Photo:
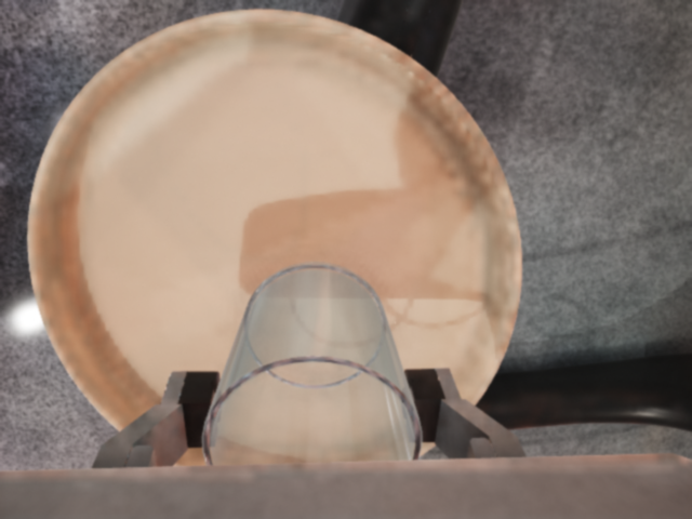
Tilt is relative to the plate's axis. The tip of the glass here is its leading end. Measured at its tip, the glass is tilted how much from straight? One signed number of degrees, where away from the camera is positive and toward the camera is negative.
-10°

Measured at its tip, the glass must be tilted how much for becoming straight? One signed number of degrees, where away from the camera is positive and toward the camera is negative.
+10°

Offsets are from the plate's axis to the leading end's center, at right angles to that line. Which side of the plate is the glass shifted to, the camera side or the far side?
The far side, 15.1 mm.

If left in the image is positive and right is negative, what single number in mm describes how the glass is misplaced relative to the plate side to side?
-15.4 mm

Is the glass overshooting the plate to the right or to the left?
right
